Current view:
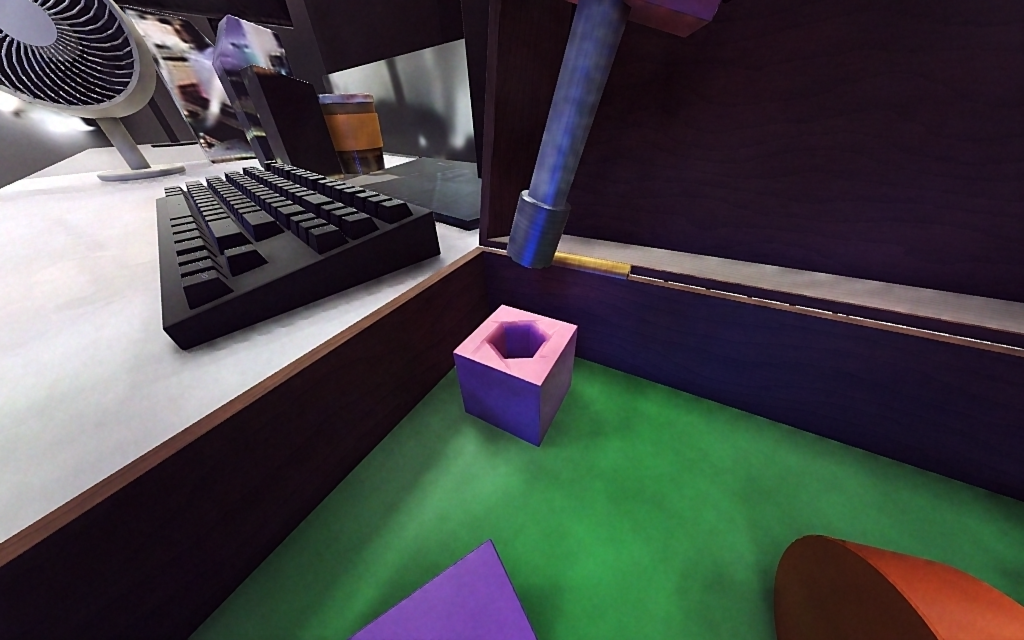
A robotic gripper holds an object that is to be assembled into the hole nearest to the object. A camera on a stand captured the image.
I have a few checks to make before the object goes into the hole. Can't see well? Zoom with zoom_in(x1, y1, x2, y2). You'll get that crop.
zoom_in(260, 0, 690, 430)
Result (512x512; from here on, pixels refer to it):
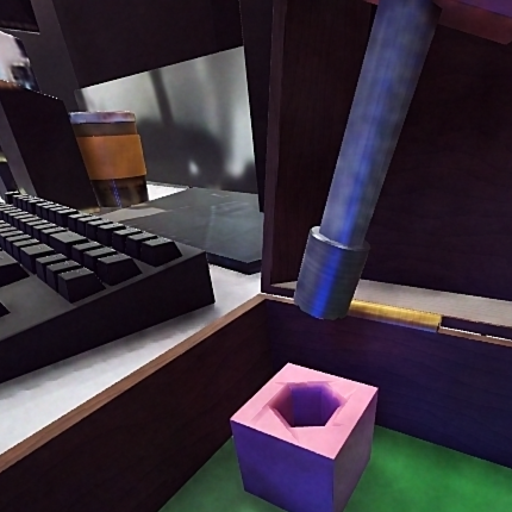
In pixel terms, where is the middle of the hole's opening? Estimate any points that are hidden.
(307, 402)
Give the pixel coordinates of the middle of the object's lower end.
(320, 306)
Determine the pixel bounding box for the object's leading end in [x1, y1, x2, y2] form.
[292, 293, 346, 321]
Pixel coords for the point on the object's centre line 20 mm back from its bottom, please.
(351, 201)
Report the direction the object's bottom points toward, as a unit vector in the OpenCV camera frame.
[-0.23, 0.77, 0.59]
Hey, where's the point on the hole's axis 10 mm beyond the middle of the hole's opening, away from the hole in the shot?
(305, 367)
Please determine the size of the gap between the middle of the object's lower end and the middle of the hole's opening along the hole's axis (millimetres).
23
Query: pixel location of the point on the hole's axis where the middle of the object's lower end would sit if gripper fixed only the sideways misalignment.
(303, 313)
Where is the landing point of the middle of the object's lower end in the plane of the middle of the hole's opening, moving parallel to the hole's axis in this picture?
(320, 394)
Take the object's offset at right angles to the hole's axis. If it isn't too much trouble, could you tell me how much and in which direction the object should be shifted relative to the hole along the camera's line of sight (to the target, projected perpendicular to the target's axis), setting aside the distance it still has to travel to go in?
3 mm toward the camera
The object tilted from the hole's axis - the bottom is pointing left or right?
Left
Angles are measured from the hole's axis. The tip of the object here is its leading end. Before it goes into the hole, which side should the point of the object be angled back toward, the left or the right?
It should be angled back toward the right.
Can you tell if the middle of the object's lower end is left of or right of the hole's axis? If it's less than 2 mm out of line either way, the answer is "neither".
Right
